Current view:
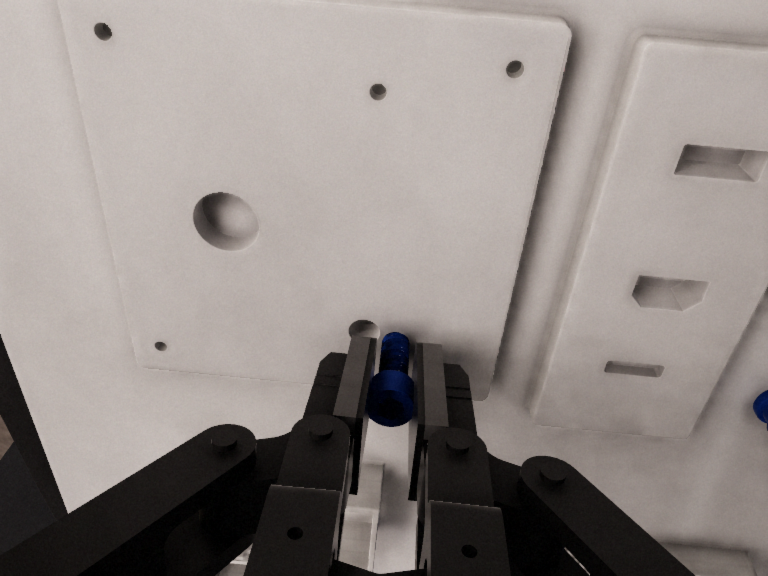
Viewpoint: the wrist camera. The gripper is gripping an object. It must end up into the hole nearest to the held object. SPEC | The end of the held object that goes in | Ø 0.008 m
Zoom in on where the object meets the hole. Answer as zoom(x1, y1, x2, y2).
zoom(330, 290, 480, 440)
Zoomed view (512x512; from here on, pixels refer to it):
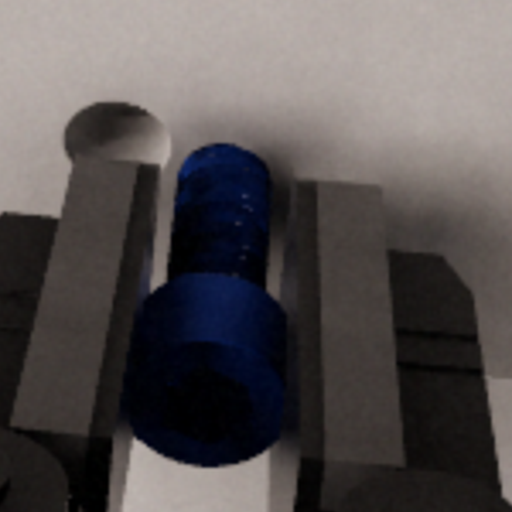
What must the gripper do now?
Swing the object's rear end 4° away from the camera, pivoting on its leading end. Move the object 9 mm left and 1 mm towards the camera. Then push it straight in.
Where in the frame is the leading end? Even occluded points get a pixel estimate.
(225, 178)
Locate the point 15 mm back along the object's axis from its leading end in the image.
(215, 291)
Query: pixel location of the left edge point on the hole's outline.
(64, 138)
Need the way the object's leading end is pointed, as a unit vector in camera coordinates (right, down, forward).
[0.07, -0.52, 0.85]
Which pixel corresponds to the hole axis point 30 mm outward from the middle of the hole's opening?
(78, 402)
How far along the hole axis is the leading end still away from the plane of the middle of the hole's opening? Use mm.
2 mm
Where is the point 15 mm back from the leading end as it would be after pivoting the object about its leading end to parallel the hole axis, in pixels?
(215, 301)
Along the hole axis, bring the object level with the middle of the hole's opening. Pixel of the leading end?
(225, 167)
